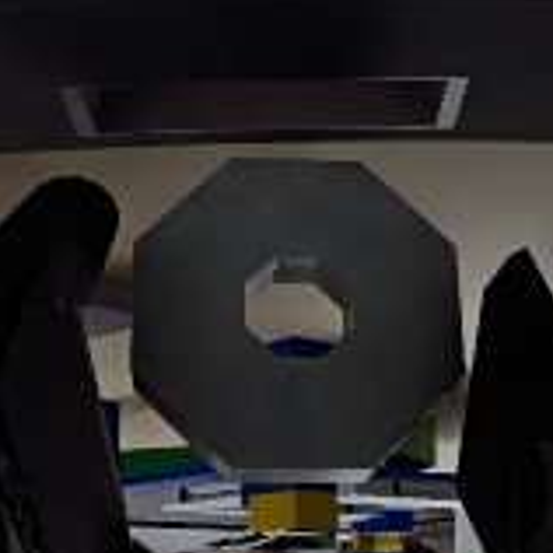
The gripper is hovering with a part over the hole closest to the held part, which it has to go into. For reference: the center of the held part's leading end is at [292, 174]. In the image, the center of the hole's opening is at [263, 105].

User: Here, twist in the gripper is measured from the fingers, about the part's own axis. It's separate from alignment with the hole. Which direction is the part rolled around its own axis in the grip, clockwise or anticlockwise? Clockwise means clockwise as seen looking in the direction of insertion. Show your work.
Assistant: Across its leading end, its midline runs from [217, 172] to [366, 176]
Square in the fingers, that would run from [218, 176] to [367, 172]
So it's rolled about 6° clockwise
=> Clockwise
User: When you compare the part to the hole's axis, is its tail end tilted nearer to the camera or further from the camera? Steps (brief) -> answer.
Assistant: If it were straight, the part would be seen about 68° from end-on
It's seen about 62° from end-on
Its tail end leans 68 - 62 = 6° nearer to the camera, so its leading end points further from the camera
=> Nearer
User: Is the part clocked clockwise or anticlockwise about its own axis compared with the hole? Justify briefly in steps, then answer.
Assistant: Across its leading end, its midline runs from [217, 172] to [366, 176]
Matched to the hole, that would run from [218, 175] to [367, 173]
So it's rolled about 5° clockwise
=> Clockwise
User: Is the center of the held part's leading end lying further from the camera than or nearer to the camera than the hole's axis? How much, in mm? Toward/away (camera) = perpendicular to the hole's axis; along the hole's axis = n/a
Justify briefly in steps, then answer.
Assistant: Leading end at [292, 174], hole at [263, 105]
Gap along the axis ≈ 5.1 mm
Pushed straight in, it lands at [292, 139]
Its miss has a component of 33.8 px further from the camera
Scale that way ≈ 3.31 px/mm
Offset = 33.8 / 3.31 = 10.2 mm
=> Further, 10.2 mm
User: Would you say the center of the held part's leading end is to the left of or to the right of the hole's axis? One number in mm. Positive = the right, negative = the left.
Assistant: 3.5
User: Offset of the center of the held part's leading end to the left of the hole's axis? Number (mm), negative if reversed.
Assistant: -3.5
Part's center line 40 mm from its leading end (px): [299, 476]
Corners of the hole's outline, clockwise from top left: [77, 88], [448, 80], [435, 126], [96, 133]
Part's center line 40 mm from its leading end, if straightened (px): [298, 481]
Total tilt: 5°
